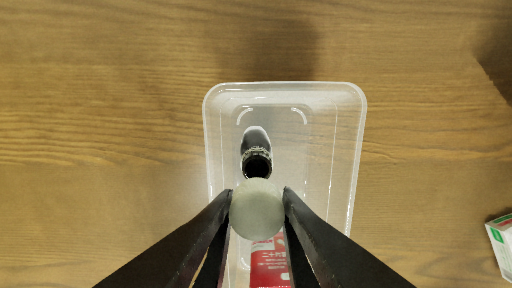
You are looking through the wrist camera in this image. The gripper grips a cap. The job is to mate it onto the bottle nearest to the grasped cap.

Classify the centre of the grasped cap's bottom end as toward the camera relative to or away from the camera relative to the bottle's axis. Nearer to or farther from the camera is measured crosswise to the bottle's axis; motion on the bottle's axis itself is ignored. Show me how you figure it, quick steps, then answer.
Leading end at (256, 200), bottle at (256, 169)
Gap along the axis ≈ 33.0 mm
Pushed straight on, it lands at (256, 177)
Its miss has a component of 7.6 px away from the camera
Scale that way ≈ 1.16 px/mm
Offset = 7.6 / 1.16 = 6.6 mm
So: Away
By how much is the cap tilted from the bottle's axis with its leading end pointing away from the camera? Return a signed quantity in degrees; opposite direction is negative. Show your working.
If it were straight, the cap would be seen about 33° from end-on
It's seen about 31° from end-on
Its rear end leans 33 - 31 = 2° toward the camera, so its leading end points away from the camera
So: +2
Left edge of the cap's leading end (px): (232, 200)
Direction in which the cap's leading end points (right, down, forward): [0.01, -0.19, 0.98]
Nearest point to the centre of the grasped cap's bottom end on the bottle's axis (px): (257, 190)
